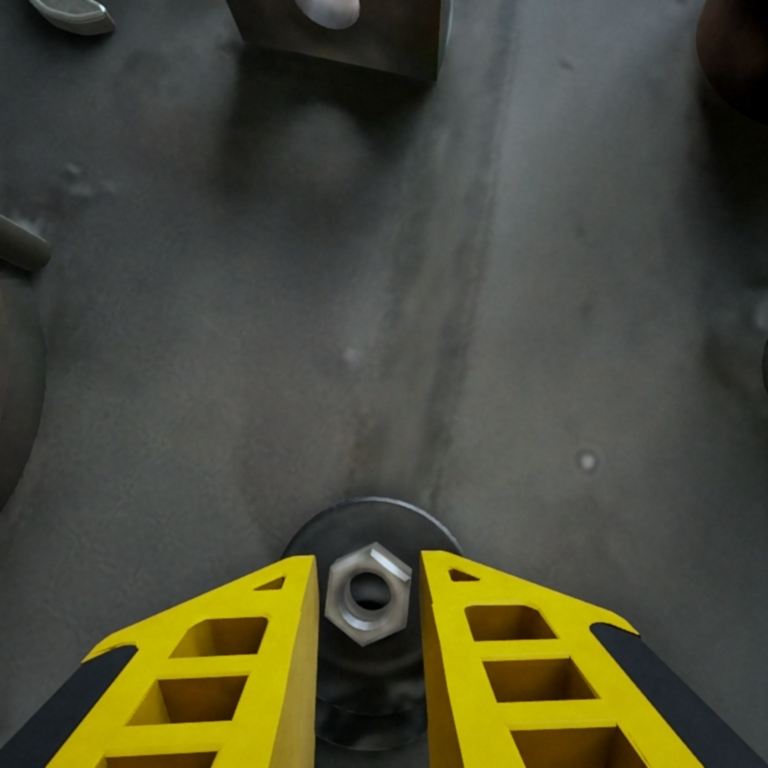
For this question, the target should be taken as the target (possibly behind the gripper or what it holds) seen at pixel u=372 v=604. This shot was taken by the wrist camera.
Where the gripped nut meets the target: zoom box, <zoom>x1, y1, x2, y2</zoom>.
<zoom>120, 338, 550, 768</zoom>
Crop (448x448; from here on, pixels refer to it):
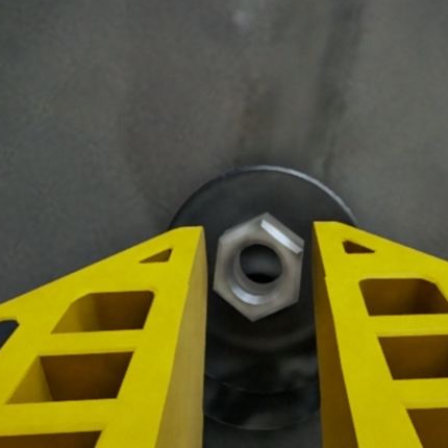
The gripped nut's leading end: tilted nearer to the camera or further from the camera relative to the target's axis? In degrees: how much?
0.7° nearer
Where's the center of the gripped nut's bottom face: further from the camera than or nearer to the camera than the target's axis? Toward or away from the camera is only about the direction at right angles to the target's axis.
nearer
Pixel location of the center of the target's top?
(263, 277)
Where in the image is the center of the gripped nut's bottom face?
(262, 259)
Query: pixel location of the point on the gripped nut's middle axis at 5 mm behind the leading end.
(258, 267)
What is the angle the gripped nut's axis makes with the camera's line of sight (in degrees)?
16.5
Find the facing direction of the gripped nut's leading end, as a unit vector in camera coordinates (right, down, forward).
[0.10, 0.13, 0.99]
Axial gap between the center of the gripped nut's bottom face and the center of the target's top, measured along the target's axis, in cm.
0.5 cm
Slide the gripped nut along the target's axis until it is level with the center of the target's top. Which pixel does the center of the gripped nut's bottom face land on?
(264, 252)
